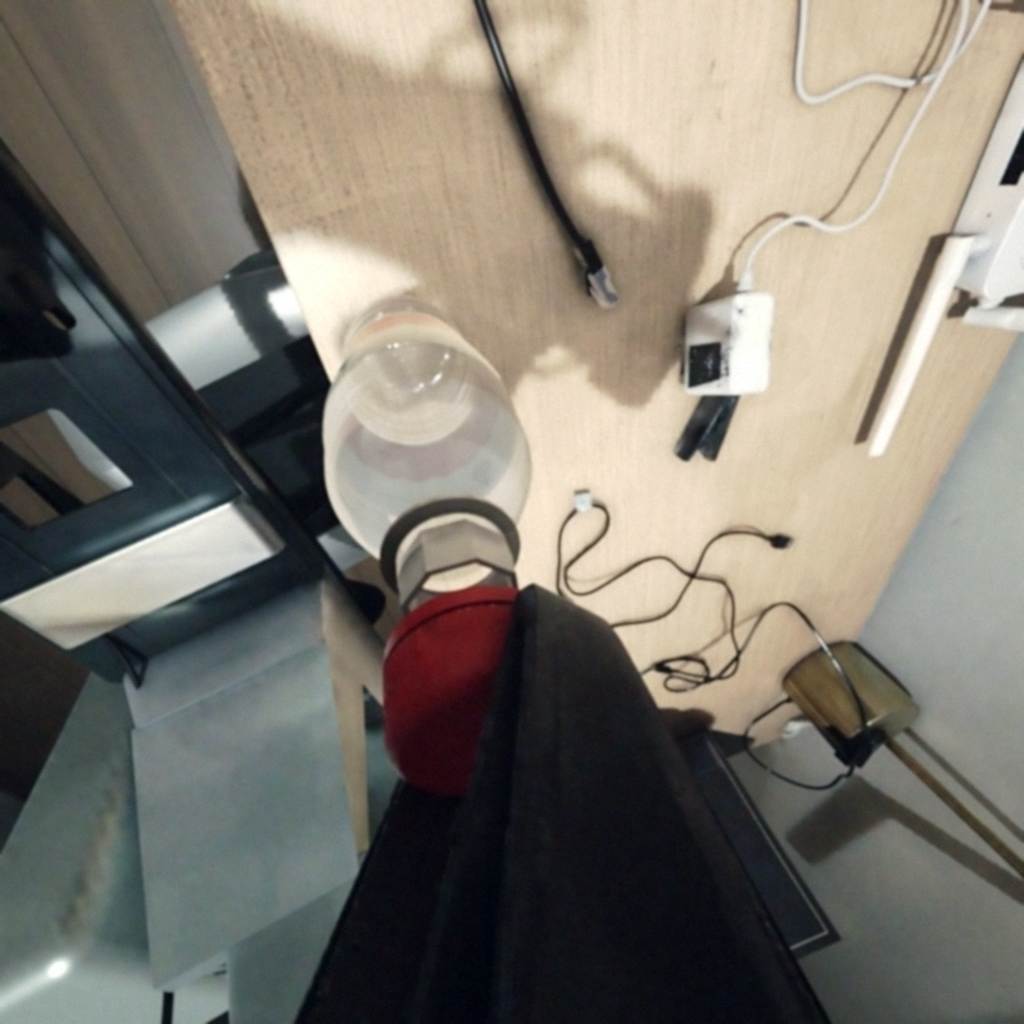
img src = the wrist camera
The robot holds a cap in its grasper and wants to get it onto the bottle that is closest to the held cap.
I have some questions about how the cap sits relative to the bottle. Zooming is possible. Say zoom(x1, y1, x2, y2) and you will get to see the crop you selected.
zoom(290, 460, 590, 760)
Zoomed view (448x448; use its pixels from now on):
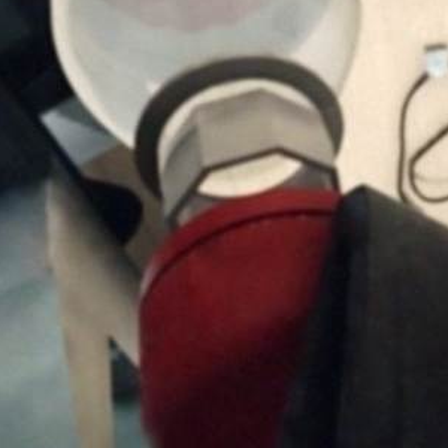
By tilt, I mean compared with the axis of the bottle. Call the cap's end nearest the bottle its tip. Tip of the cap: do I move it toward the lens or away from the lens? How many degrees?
Toward the lens, 2°
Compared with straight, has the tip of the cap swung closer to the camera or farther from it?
farther
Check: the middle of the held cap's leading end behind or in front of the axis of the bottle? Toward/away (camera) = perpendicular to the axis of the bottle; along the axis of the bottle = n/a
In front
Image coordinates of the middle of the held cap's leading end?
(277, 286)
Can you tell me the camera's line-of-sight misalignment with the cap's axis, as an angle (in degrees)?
51 deg
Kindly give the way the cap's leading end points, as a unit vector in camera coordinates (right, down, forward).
[-0.22, -0.53, 0.82]
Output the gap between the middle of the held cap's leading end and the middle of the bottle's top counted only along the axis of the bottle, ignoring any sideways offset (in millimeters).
14.6 mm
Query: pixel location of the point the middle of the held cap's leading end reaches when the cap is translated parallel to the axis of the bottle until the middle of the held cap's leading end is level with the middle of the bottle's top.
(256, 199)
